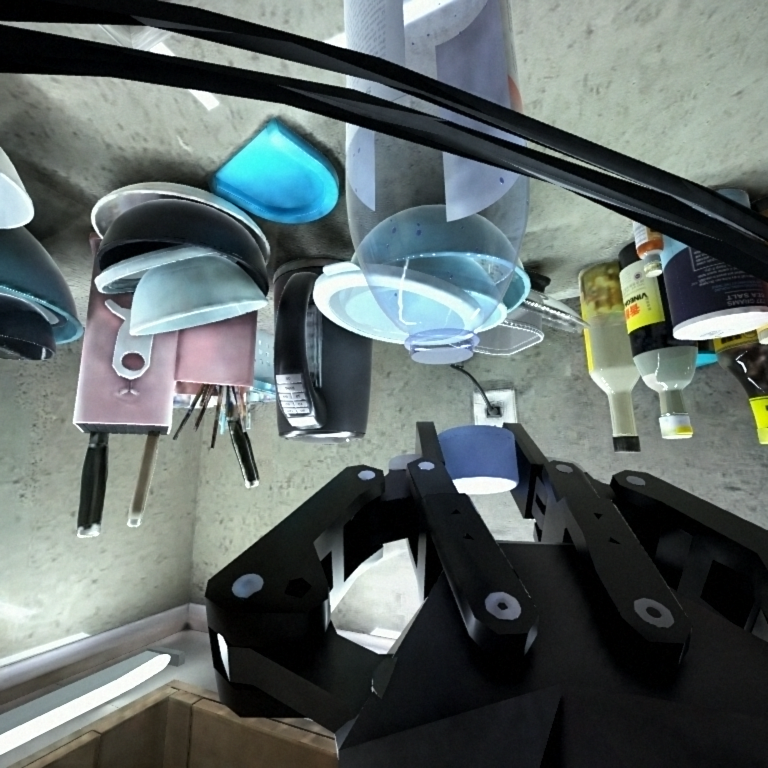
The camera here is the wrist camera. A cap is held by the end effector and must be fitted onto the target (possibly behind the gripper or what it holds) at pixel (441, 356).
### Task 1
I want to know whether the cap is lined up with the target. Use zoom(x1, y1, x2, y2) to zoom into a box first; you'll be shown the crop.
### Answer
zoom(320, 300, 550, 530)
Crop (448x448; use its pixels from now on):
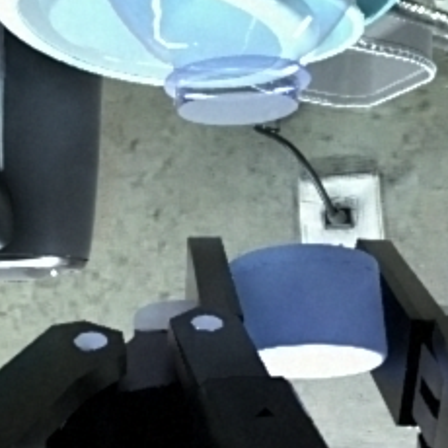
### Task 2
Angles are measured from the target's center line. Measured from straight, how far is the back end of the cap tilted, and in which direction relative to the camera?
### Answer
14.7°, toward the camera
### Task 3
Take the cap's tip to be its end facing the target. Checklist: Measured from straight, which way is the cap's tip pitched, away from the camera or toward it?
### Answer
The tip is pitched 14.7° away from the camera.
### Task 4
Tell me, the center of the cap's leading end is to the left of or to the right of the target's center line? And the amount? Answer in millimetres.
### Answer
10.8 mm right
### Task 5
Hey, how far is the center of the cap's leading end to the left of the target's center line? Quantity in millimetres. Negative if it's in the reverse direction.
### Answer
-10.8
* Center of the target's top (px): (237, 110)
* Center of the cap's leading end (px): (299, 269)
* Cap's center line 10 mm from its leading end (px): (303, 318)
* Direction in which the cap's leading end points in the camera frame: [0.02, -0.89, 0.45]
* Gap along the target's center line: 33.5 mm
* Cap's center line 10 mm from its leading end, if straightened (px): (302, 320)
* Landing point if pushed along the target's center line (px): (289, 108)
